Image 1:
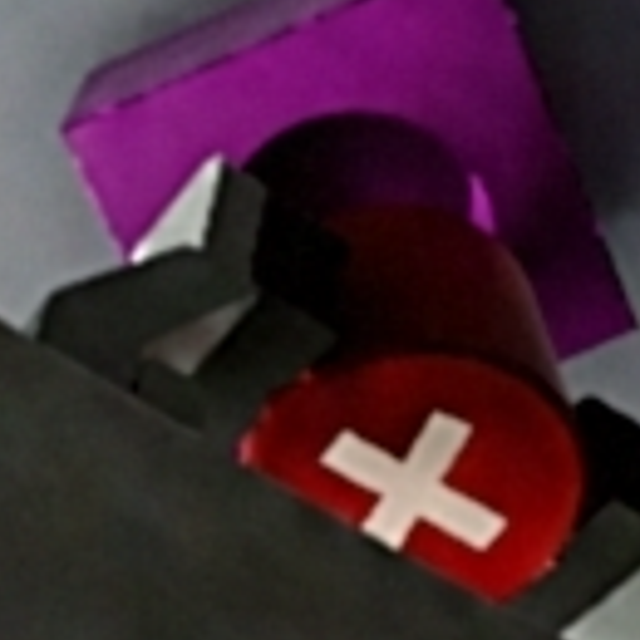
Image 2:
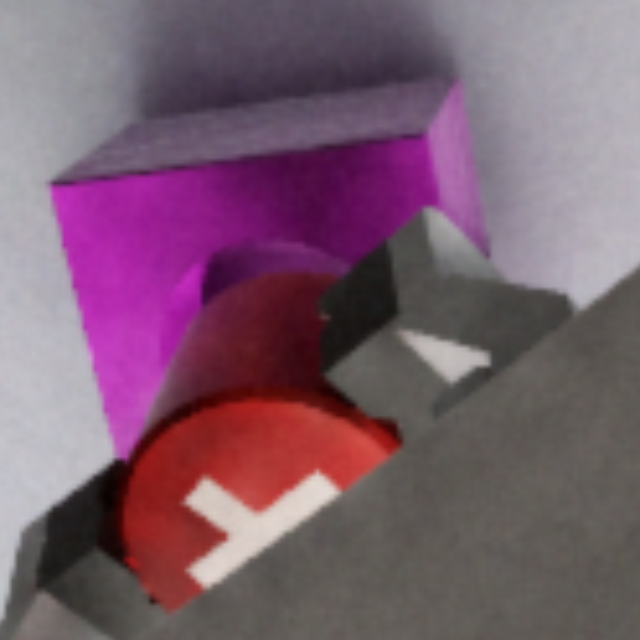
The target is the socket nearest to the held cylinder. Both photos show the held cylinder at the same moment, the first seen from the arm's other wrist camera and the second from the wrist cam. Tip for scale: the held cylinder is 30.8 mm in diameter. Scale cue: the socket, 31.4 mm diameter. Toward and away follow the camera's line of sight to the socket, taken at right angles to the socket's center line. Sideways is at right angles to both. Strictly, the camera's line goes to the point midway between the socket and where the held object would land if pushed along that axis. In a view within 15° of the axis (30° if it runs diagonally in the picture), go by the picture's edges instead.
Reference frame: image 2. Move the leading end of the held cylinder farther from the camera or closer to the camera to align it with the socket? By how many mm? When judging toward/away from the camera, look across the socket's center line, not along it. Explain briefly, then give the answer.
Image 2: leading end at [303, 392], socket at [279, 359]
Image 1: leading end at [392, 334], socket at [354, 247]
Let g be the gap along the axis, d the offset away from image 2's camera, and s the offset to the right in image 2
s ≈ 4.4 mm
In image 2 it looks 1.9 mm out along the axis: 0.45 g + 0.89 d - 0.02 s = 1.9
In image 1 it looks 9.7 mm out along the axis: 0.32 g - 0.4 d + 0.86 s = 9.7
Solving: g = 13.0 mm, d = -4.4 mm
Answer: 4.4 mm farther

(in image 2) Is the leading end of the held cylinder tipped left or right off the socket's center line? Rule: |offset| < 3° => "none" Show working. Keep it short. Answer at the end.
Leading end at [303, 392]
30 mm back along its center line: [272, 528]
If it were straight, that would be at [235, 518]
The difference has a component of 36.9 px right
At about 10.36 px/mm, that's 36.9 / 10.36 = 3.6 mm
Its tail end leans asin(3.6 / 30) = 7° that way, so its leading end points left
Answer: left
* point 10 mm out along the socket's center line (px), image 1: [360, 276]
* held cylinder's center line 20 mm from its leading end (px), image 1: [408, 433]
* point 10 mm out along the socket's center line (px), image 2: [260, 392]
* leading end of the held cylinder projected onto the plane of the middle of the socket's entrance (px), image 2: [326, 348]
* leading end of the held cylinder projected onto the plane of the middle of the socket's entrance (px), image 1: [382, 292]

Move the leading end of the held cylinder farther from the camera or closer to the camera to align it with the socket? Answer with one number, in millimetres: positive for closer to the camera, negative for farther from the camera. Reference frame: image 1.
5.9

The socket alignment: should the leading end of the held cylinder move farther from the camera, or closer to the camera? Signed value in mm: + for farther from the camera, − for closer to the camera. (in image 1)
-5.9

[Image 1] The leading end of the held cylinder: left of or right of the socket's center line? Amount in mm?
2.1 mm right
